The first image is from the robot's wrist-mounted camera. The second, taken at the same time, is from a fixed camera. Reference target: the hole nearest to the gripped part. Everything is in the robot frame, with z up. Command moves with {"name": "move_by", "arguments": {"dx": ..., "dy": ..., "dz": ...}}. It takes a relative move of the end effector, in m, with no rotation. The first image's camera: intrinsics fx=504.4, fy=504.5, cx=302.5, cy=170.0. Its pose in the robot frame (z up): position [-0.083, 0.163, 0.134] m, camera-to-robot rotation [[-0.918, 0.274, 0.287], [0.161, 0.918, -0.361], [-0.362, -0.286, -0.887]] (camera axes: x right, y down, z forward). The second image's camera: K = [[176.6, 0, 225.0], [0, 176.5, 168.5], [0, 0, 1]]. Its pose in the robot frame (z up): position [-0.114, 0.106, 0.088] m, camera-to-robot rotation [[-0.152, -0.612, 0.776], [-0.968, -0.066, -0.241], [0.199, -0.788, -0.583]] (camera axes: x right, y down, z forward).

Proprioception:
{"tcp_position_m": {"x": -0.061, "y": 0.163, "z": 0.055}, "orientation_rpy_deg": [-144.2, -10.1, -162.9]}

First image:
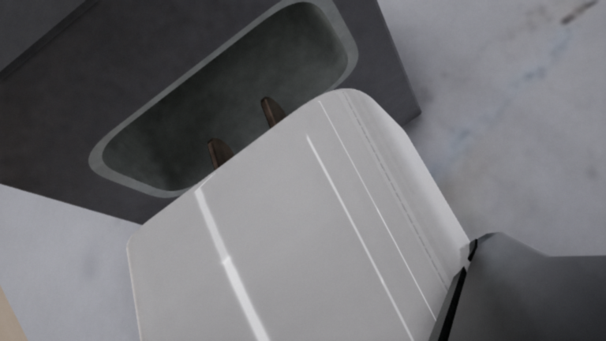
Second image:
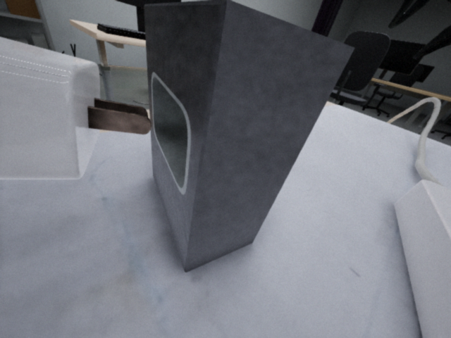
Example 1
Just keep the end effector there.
{"name": "move_by", "arguments": {"dx": 0.000, "dy": 0.000, "dz": 0.000}}
